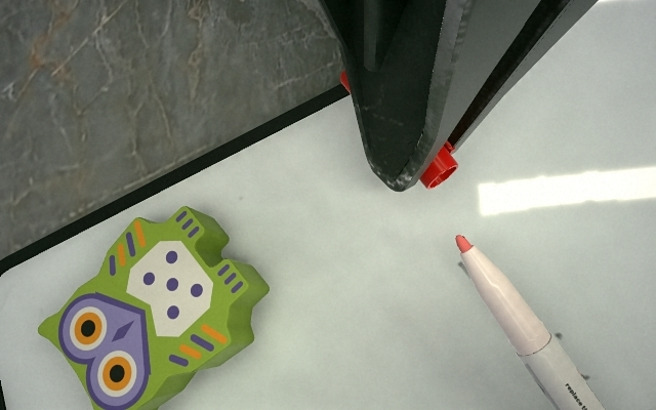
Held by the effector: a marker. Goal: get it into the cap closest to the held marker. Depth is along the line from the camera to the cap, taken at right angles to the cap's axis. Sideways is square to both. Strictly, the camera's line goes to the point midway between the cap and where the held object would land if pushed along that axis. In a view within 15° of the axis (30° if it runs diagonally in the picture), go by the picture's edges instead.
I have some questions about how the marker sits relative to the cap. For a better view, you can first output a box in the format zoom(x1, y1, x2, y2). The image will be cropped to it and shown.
zoom(330, 110, 540, 320)
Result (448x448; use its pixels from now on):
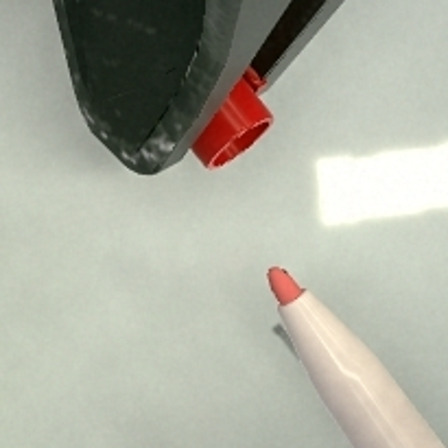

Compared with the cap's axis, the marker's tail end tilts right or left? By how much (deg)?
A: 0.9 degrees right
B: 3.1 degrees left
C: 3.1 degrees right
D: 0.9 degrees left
B

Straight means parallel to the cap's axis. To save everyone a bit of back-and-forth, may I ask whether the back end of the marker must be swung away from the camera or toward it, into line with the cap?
Toward

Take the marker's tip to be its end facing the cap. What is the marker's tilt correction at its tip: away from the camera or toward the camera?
The tip needs 15.9° away from the camera.

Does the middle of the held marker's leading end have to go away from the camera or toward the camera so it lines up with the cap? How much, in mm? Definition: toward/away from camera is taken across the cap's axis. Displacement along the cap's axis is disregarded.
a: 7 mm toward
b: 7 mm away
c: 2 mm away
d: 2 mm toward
b

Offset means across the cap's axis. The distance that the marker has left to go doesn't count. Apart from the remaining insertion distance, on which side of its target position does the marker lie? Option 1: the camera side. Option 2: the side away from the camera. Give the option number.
1
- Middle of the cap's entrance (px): (240, 144)
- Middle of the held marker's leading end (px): (270, 268)
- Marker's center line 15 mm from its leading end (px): (345, 373)
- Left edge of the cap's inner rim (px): (212, 165)
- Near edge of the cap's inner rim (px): (236, 137)
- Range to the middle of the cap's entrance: 13.7 cm
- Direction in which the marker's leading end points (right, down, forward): [-0.58, -0.82, 0.01]
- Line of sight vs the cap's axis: 78.4 degrees
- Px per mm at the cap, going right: 8.1

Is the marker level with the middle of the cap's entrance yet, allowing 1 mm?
No
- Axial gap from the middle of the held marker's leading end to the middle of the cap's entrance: 15 mm
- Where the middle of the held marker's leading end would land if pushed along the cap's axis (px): (191, 166)
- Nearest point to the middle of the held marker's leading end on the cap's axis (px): (318, 240)
